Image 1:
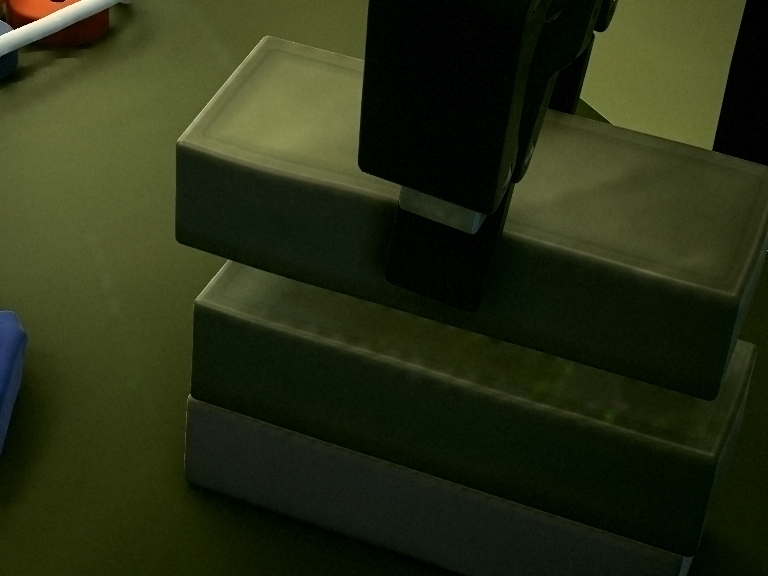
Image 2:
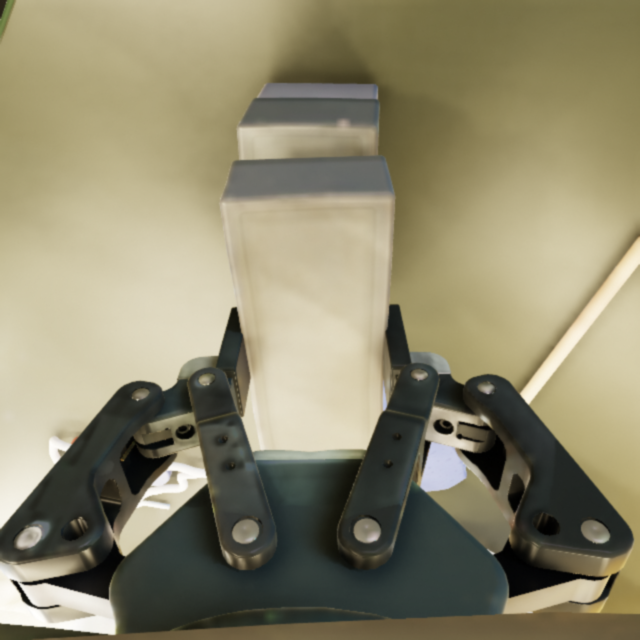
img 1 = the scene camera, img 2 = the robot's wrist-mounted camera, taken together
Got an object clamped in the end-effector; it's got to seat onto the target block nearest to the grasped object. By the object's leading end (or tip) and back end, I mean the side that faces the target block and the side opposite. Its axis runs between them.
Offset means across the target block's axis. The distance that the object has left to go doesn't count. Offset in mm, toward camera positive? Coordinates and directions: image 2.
-2.7 mm

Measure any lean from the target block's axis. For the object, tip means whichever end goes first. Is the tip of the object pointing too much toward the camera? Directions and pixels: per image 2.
No

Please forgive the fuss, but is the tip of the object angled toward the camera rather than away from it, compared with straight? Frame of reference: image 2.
No

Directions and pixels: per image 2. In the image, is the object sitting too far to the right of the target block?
Yes

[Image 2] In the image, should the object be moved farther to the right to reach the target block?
No

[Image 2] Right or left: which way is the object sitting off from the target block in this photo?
right

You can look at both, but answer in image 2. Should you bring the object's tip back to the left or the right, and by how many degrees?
The right, 6°

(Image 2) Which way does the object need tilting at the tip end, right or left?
Right

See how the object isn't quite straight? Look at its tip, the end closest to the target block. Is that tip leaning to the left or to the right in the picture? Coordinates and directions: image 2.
Left
